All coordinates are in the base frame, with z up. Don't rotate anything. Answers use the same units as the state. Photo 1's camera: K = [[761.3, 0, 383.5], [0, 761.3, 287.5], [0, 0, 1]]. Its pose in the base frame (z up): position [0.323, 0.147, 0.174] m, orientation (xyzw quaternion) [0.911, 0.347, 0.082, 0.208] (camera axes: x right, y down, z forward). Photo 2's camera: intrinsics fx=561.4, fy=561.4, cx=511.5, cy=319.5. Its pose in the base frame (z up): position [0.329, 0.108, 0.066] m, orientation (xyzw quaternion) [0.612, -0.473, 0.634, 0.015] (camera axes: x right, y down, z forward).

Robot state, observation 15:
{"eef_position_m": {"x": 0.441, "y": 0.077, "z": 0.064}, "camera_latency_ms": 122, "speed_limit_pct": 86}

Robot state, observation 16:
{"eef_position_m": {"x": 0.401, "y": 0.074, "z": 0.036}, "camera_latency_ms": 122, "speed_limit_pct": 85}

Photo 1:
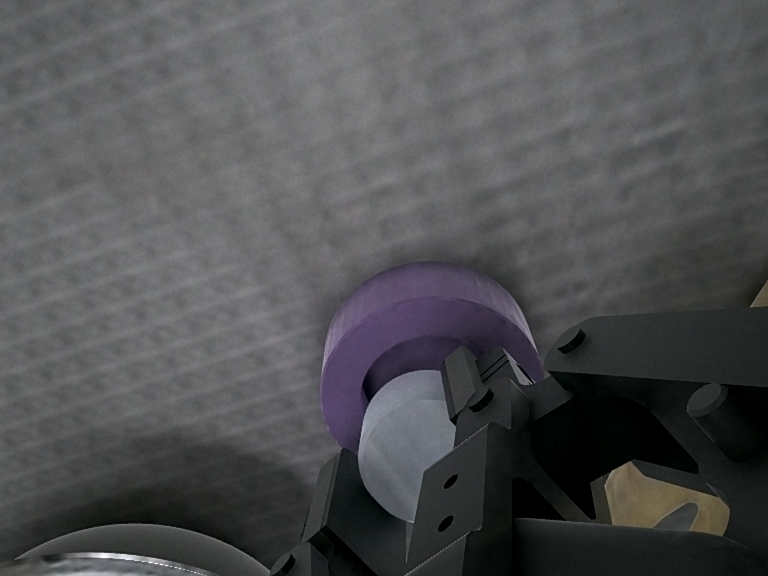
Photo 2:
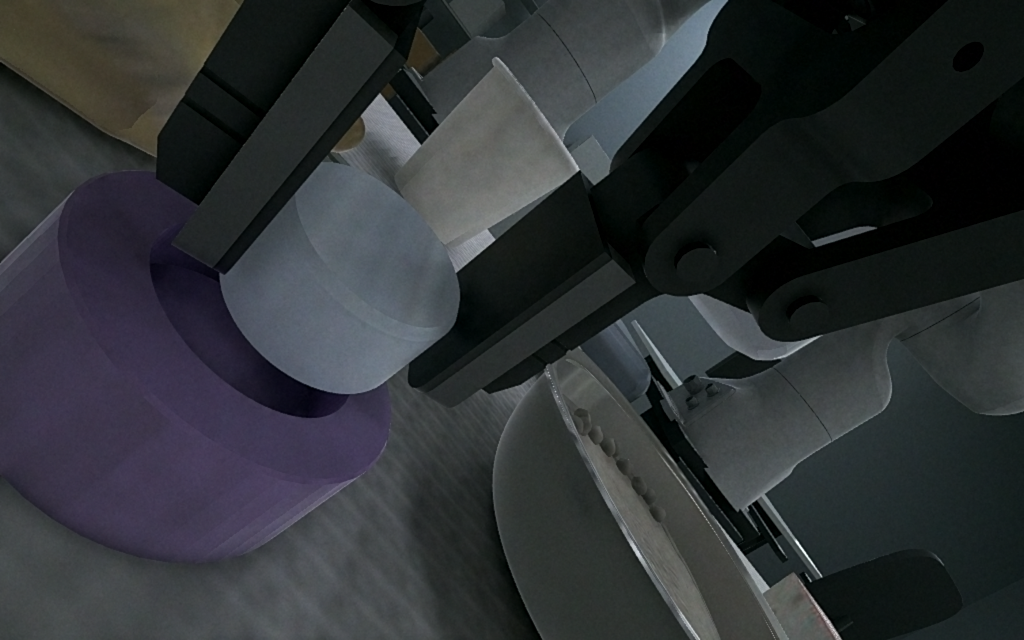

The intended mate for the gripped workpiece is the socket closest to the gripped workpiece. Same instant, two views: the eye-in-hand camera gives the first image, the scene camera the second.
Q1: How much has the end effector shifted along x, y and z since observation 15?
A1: {"x": -0.040, "y": -0.003, "z": -0.028}

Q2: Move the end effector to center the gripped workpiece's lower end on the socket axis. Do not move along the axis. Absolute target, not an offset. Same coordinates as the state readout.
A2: {"x": 0.398, "y": 0.080, "z": 0.036}
